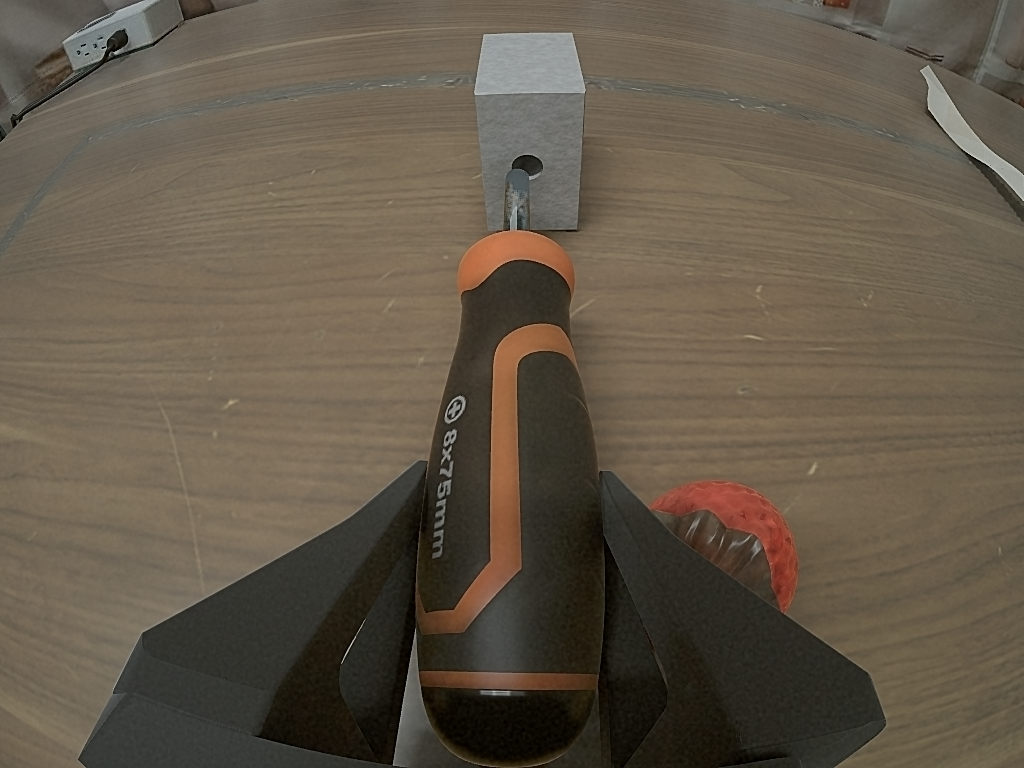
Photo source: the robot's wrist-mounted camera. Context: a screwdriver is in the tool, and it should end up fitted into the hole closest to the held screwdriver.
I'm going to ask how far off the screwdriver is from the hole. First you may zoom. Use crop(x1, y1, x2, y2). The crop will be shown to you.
crop(460, 120, 570, 230)
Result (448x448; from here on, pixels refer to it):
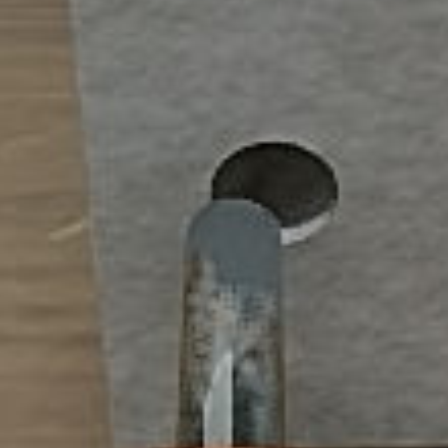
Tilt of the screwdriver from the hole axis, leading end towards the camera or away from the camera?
Away
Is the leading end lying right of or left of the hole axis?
Left
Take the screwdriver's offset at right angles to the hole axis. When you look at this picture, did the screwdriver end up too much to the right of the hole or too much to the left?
left
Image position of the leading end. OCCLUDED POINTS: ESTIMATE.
(234, 236)
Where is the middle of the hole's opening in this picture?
(274, 193)
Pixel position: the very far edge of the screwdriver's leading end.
(234, 275)
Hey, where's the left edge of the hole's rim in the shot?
(209, 193)
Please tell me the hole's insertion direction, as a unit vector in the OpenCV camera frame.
[0.01, -0.85, 0.52]
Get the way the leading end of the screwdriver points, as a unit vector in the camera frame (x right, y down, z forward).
[0.01, -0.82, 0.57]
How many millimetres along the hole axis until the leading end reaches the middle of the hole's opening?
6.4 mm
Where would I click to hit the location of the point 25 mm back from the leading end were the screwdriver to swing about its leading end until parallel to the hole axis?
(232, 423)
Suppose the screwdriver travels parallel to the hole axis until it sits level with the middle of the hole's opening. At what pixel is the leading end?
(234, 195)
